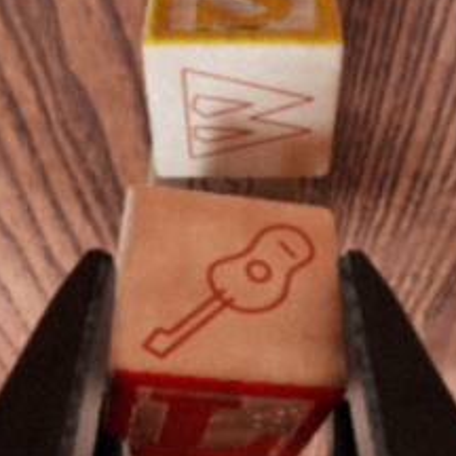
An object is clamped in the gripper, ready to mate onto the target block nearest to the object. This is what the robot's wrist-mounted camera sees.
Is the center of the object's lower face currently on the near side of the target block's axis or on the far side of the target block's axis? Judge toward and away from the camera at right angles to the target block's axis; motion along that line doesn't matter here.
Far side

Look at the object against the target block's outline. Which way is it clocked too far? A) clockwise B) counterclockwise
A

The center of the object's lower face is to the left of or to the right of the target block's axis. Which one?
Left

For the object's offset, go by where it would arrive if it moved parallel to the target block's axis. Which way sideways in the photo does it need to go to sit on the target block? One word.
right

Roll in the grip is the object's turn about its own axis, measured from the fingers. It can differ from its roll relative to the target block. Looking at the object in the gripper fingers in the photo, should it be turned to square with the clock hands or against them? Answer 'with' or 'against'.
against

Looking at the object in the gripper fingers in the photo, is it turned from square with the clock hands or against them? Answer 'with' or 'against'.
with
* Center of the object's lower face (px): (214, 253)
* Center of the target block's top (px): (242, 117)
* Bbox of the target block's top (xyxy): [139, 44, 346, 181]
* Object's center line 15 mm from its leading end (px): (213, 336)
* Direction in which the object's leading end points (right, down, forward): [-0.04, -0.80, 0.60]
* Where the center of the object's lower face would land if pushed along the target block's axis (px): (215, 172)
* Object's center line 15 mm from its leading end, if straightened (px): (213, 336)
